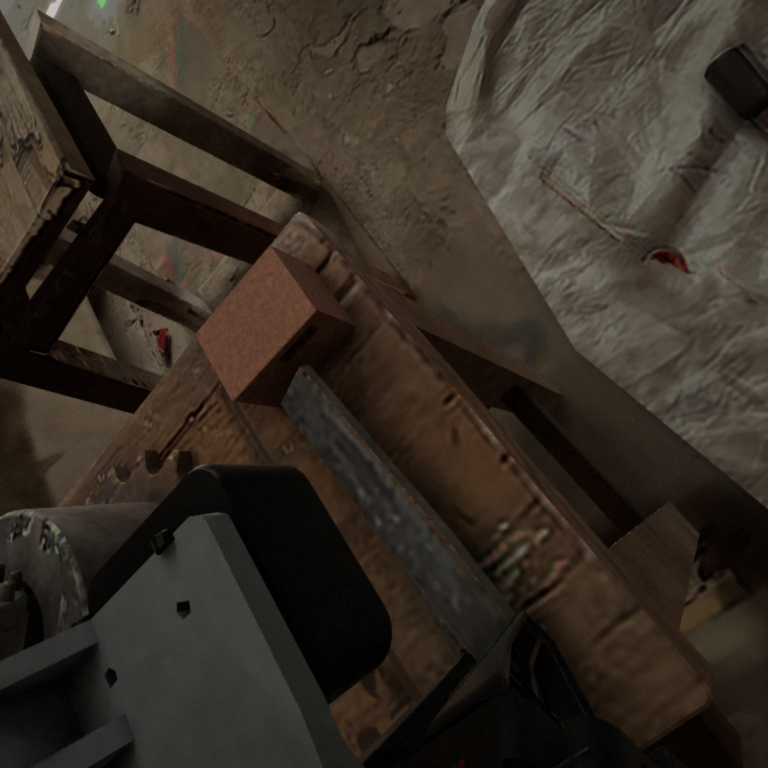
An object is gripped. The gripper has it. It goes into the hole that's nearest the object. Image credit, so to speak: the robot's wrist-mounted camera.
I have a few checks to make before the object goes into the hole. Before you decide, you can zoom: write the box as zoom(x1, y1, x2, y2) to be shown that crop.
zoom(150, 290, 480, 620)
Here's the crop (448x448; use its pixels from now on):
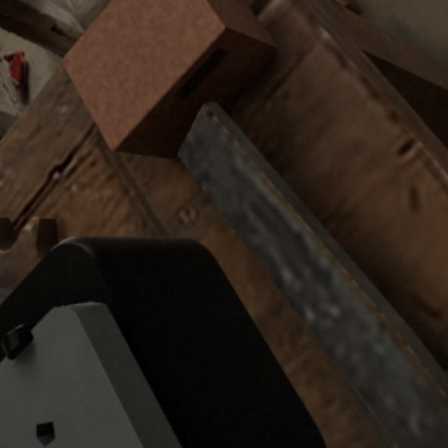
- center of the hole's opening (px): (201, 73)
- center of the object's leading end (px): (195, 126)
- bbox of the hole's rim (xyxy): [173, 47, 230, 99]
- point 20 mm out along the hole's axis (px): (233, 121)
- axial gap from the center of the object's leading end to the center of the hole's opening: 14 mm
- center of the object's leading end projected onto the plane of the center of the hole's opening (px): (173, 91)
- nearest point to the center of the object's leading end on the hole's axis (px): (224, 108)
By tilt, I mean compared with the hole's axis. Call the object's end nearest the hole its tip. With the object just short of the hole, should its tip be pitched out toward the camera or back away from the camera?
Back away from the camera
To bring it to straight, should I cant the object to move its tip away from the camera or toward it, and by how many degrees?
Tip away from the camera, 2°
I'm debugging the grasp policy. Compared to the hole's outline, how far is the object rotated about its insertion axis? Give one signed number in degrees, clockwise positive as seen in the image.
-14°
